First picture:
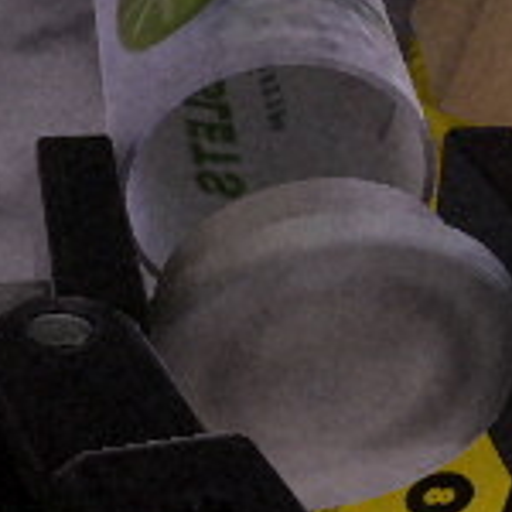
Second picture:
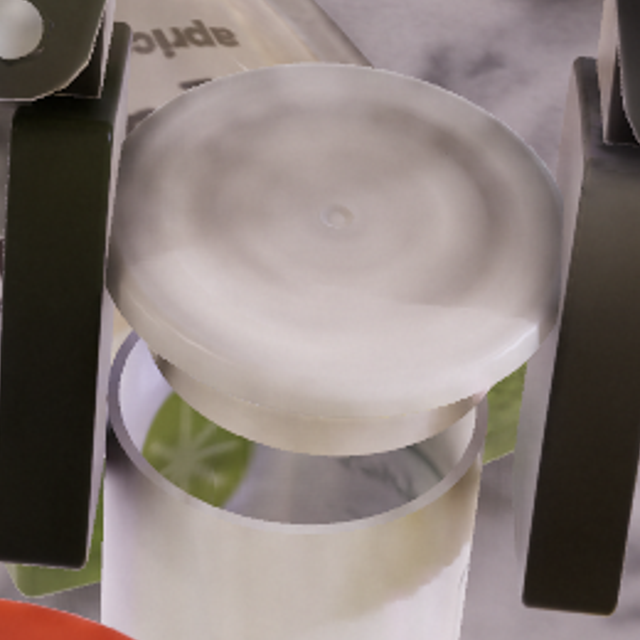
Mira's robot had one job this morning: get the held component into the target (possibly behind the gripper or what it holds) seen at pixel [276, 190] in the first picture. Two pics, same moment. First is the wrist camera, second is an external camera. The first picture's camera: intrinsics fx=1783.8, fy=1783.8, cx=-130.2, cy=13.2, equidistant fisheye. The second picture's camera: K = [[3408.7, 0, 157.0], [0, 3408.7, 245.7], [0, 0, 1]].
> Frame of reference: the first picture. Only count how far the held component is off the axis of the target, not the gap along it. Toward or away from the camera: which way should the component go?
Toward the camera
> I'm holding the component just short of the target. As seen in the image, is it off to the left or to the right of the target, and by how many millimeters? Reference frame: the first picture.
To the right, 0.6 mm
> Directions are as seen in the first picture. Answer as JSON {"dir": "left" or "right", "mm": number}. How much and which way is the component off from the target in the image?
{"dir": "right", "mm": 0.6}
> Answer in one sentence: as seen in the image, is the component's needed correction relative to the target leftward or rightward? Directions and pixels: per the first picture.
Its needed correction is leftward.
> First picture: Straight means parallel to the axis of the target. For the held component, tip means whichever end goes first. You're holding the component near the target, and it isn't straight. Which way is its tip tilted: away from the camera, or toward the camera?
toward
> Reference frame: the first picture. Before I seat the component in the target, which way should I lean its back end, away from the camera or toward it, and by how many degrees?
Toward the camera, by 4 degrees.
